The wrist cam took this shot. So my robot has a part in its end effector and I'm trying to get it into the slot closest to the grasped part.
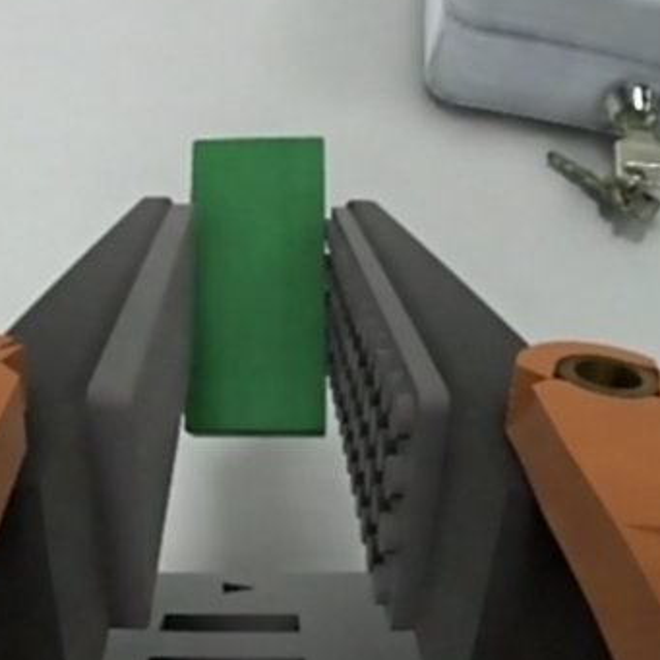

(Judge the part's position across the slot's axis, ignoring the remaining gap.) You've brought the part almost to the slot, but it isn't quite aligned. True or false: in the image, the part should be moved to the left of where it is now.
True
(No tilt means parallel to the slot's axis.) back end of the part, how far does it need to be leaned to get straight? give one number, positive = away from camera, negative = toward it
-11°
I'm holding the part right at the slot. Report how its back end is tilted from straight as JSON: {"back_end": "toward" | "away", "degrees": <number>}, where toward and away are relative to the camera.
{"back_end": "away", "degrees": 11}
